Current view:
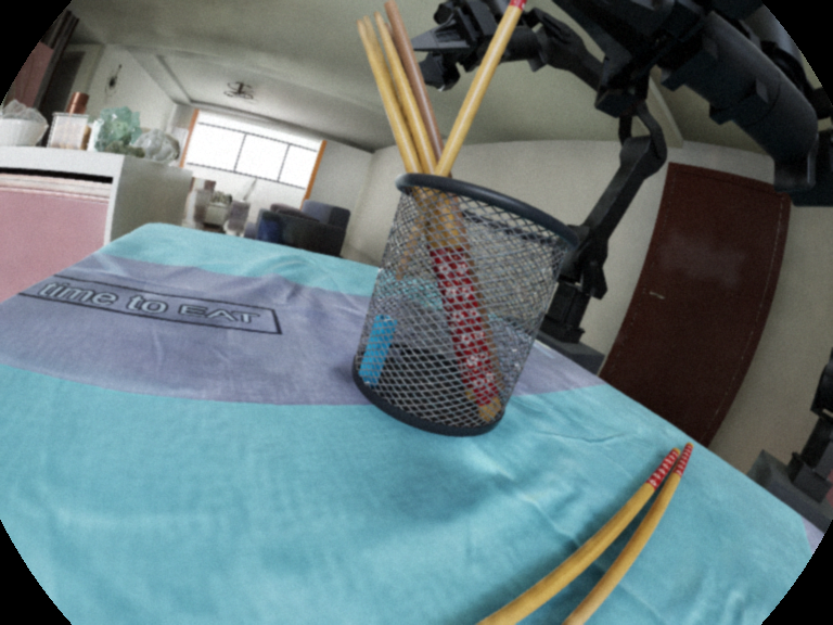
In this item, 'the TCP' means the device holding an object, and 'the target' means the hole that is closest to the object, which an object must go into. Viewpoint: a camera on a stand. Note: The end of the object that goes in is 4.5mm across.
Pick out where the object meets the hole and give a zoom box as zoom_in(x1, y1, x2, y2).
zoom_in(330, 260, 440, 370)
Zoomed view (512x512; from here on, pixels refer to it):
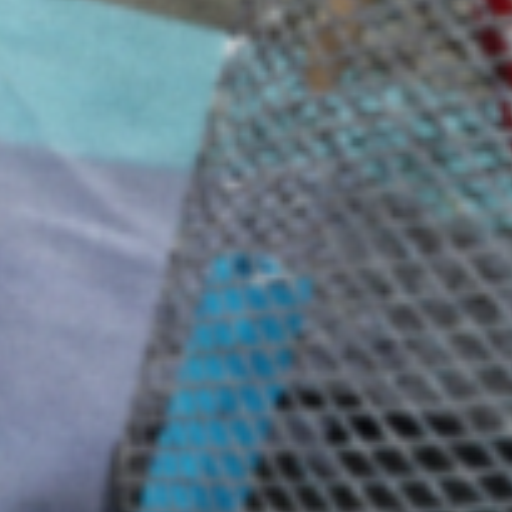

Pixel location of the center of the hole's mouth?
(263, 272)

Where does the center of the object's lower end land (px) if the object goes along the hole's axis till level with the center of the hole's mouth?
(259, 270)

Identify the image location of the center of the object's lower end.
(314, 94)

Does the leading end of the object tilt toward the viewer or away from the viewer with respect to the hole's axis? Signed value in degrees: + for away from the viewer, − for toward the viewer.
0

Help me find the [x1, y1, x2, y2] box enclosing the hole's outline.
[234, 260, 292, 284]

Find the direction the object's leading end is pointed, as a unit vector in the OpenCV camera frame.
[-0.37, 0.90, 0.23]

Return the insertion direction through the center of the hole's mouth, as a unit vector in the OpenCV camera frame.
[-0.31, 0.92, 0.23]
